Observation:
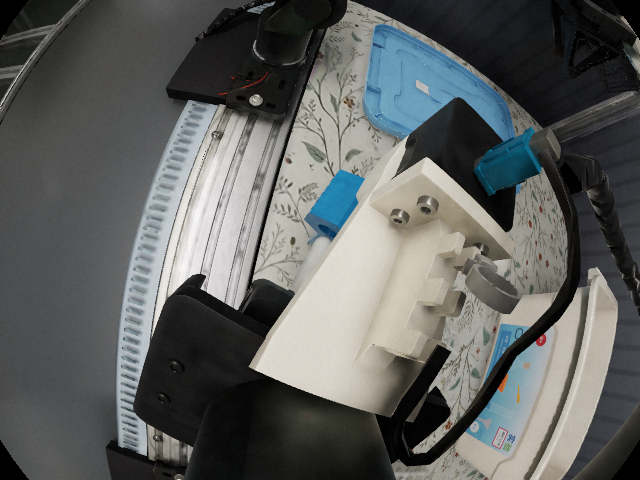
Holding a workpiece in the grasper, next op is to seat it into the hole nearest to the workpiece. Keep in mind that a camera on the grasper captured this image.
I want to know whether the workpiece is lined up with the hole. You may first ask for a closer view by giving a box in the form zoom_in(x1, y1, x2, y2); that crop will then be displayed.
zoom_in(270, 200, 370, 300)
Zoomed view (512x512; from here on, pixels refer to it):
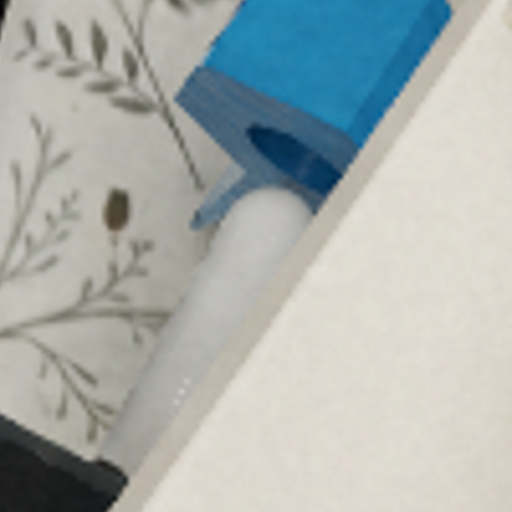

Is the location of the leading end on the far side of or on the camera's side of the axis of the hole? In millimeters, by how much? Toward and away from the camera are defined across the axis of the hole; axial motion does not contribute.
Unclear from this view: probably between 9 mm to the camera's side and 2 mm to the far side. I'd look again from closer, or from another side.

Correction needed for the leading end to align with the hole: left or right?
left

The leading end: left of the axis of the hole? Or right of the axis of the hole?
right

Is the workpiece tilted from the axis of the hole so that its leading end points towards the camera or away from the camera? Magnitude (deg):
away, 6 deg

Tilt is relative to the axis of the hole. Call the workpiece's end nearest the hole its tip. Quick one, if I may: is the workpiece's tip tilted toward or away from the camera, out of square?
Away

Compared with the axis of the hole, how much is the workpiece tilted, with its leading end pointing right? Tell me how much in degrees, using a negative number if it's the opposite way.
-5

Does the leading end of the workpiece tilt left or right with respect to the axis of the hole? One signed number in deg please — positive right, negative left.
-5

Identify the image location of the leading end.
(290, 193)

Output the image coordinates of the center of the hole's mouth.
(297, 161)

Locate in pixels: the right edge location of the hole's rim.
(347, 193)

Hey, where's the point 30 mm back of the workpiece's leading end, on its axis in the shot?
(196, 377)

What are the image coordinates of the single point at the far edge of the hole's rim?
(288, 175)

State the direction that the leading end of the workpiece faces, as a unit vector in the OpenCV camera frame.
[0.43, -0.82, 0.36]

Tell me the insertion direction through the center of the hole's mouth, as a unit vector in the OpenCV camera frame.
[0.53, -0.81, 0.26]

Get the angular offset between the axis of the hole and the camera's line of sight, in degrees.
73 deg

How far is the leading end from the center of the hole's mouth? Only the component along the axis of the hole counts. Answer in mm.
5 mm

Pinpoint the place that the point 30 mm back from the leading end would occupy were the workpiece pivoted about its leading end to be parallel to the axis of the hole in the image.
(175, 370)

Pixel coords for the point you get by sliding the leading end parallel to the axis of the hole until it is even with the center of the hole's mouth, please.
(309, 165)
